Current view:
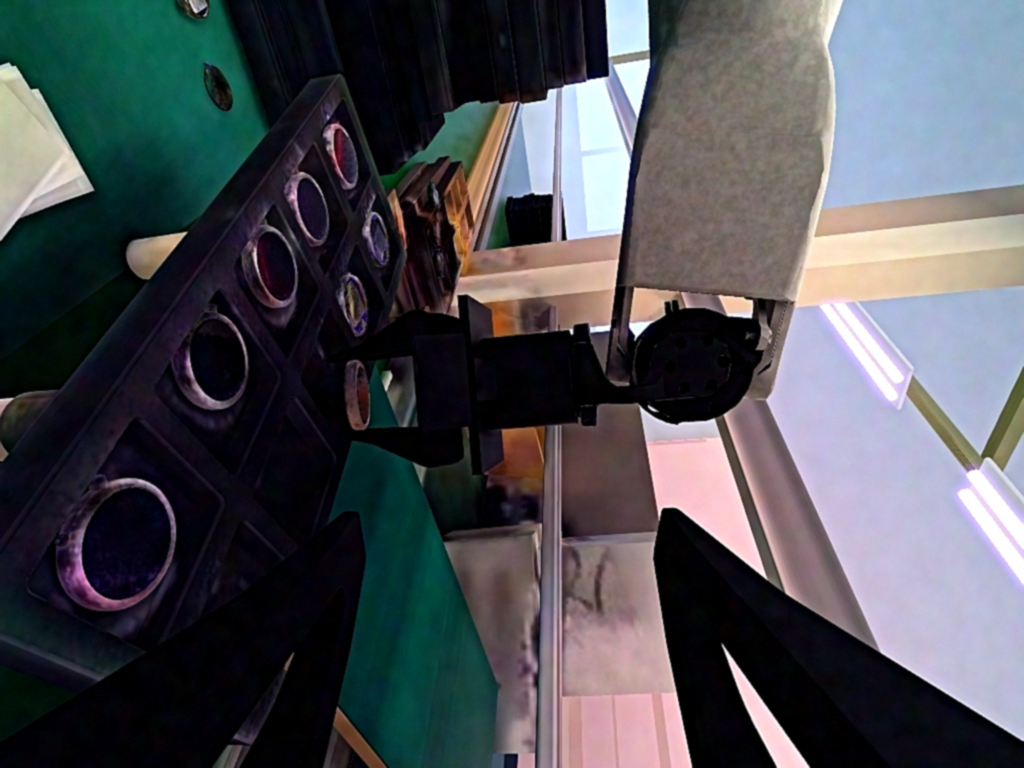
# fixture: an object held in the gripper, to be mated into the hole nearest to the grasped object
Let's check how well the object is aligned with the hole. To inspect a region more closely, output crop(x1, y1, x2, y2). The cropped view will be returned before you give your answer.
crop(160, 250, 430, 520)
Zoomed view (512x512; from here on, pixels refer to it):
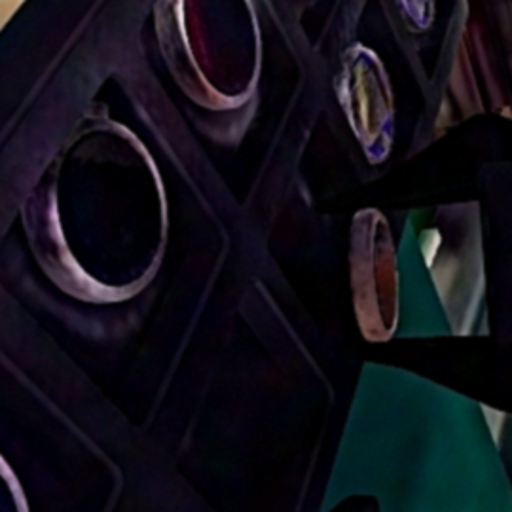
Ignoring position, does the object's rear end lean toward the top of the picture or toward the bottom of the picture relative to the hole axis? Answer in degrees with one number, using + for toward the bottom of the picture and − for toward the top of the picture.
+1
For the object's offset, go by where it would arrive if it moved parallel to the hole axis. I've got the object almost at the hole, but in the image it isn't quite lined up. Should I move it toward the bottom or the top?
top
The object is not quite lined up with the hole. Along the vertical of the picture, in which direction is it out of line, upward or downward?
Downward
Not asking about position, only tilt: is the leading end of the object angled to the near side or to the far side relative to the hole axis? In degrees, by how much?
near side, 13°
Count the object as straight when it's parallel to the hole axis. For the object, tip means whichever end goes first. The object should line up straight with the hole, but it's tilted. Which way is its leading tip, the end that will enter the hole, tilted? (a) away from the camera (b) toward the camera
b
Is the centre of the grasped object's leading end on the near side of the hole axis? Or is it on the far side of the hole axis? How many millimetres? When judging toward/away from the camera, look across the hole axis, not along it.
near side, 1.9 mm
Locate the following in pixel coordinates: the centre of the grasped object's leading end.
[361, 276]
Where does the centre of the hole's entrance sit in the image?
[333, 236]
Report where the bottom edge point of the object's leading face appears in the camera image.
[367, 341]
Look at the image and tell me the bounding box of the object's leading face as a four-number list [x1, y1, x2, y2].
[345, 211, 375, 341]
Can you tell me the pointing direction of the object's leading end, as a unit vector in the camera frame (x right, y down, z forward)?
[-0.99, 0.08, -0.07]
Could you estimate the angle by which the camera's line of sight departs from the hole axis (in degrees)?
64°
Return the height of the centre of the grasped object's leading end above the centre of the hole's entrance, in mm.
9.6 mm
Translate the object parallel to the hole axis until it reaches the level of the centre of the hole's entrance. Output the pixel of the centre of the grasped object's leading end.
[335, 278]
